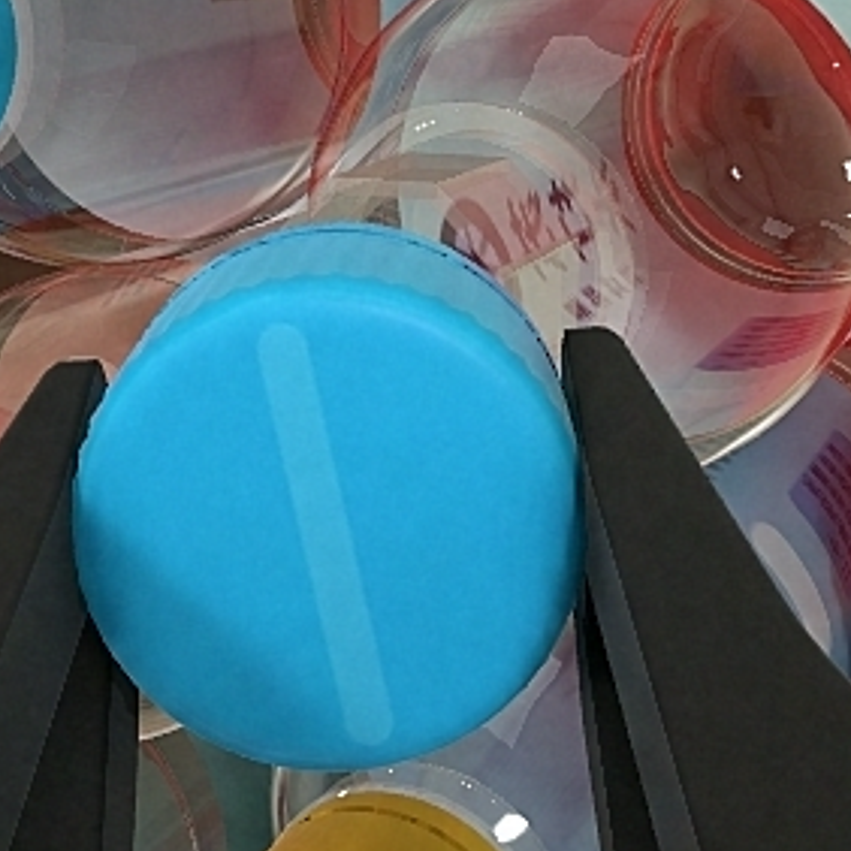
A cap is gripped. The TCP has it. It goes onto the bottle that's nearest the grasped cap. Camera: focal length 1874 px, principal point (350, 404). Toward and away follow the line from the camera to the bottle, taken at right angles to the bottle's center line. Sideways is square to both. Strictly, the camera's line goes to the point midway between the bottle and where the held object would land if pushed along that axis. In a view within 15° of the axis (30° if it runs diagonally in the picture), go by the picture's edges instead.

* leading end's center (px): (342, 446)
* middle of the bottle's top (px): (381, 316)
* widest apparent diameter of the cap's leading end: 453 px
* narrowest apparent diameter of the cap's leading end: 435 px
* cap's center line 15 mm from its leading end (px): (331, 511)
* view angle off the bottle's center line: 26°
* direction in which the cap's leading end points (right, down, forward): [0.04, -0.23, 0.97]
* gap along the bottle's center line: 31.1 mm
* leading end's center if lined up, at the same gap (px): (198, 405)
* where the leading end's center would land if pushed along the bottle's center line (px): (504, 347)

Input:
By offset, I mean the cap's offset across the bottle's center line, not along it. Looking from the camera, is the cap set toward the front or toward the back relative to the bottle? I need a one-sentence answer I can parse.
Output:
It is set toward the front.

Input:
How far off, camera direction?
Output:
8.3 mm too close to the camera.

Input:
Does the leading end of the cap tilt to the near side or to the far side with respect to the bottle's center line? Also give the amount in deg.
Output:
20° to the far side

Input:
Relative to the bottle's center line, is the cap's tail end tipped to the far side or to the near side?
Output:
near side

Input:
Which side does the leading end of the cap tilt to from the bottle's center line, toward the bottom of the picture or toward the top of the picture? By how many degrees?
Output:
10° up

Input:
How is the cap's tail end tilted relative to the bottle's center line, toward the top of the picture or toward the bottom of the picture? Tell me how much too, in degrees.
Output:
10° down
